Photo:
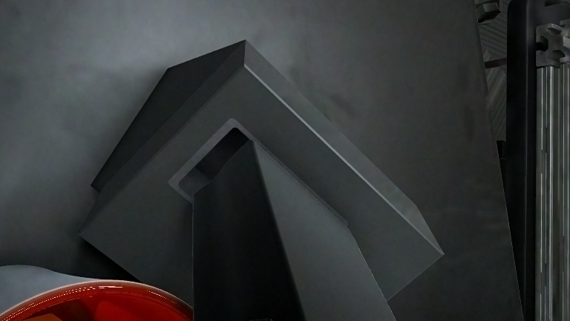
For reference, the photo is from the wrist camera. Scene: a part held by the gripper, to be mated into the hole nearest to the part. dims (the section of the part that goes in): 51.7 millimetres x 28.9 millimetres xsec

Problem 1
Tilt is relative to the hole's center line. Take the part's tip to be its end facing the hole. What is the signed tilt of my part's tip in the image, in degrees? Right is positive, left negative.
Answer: -5°

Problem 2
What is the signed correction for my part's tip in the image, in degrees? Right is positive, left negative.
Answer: 5°

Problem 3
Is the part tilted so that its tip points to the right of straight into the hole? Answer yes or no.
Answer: no

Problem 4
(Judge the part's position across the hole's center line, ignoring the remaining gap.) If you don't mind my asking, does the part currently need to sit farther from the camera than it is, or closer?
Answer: closer

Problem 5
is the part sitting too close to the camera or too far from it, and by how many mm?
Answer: too far from the camera, 2.8 mm

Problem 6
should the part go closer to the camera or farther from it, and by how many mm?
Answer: closer to the camera, 2.8 mm

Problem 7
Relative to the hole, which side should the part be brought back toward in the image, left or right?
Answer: Left
